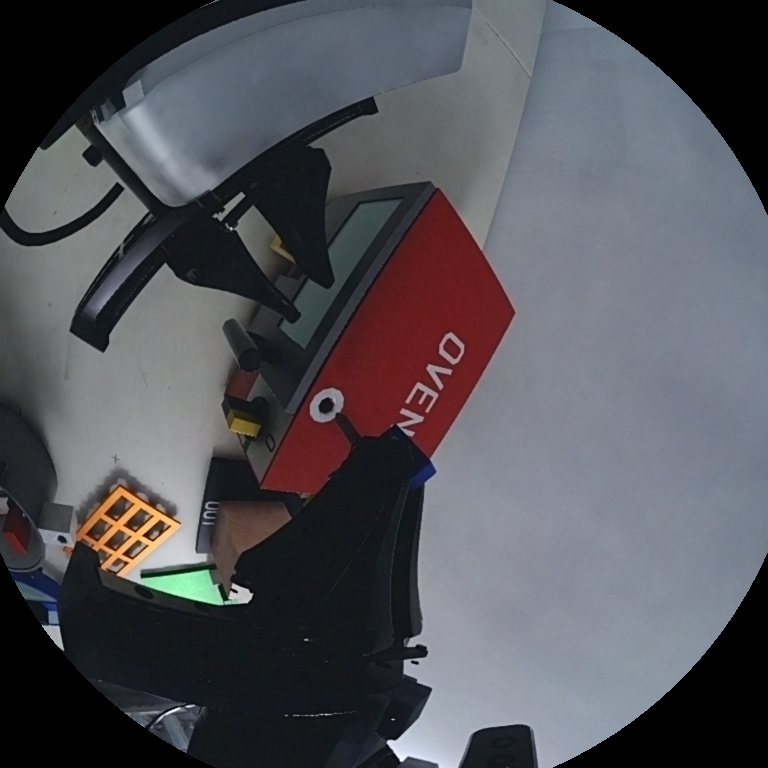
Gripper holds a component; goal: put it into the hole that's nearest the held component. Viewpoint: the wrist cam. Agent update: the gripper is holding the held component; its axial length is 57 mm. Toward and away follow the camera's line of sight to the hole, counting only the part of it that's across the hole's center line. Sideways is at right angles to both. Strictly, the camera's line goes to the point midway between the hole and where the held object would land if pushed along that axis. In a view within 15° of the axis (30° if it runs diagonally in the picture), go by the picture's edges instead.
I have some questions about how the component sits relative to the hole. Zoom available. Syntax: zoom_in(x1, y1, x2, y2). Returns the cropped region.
zoom_in(280, 380, 380, 480)
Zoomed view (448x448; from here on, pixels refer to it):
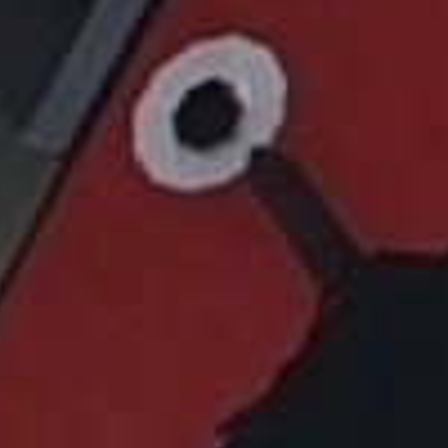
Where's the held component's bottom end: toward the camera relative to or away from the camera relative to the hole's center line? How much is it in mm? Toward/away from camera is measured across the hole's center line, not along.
toward, 0.4 mm
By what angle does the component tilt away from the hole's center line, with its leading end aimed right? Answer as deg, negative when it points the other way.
7
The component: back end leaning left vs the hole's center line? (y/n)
yes
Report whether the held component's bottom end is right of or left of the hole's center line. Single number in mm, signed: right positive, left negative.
0.8
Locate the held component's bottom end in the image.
(256, 151)
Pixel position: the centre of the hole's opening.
(211, 115)
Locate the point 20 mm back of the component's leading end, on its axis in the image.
(332, 260)
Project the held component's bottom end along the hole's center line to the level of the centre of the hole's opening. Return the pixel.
(214, 108)
